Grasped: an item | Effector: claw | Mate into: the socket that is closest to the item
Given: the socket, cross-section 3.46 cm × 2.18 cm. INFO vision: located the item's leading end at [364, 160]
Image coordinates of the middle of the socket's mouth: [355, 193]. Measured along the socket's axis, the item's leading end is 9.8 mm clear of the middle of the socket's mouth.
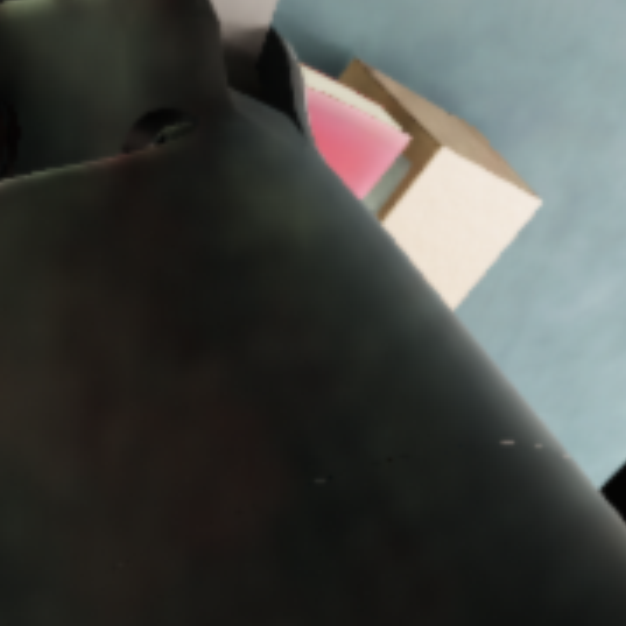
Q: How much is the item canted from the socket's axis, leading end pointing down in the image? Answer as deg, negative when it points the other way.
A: -1
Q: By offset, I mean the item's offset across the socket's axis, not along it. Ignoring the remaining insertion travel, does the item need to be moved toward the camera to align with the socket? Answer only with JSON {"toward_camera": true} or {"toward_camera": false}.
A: {"toward_camera": false}
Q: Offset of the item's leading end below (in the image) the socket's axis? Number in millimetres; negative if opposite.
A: -10.7
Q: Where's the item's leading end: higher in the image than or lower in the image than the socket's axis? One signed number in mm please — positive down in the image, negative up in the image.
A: -10.7
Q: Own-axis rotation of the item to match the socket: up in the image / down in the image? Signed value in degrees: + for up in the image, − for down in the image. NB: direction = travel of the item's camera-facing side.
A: 1
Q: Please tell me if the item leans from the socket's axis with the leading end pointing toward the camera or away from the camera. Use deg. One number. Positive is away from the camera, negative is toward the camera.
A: 4
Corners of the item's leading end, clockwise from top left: [381, 104], [412, 138], [347, 217], [320, 181]
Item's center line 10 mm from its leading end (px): [344, 151]
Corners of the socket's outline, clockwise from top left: [371, 134], [403, 170], [339, 252], [311, 213]
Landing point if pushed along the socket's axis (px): [384, 170]
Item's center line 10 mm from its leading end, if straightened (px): [343, 150]
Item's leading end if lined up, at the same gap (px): [335, 184]
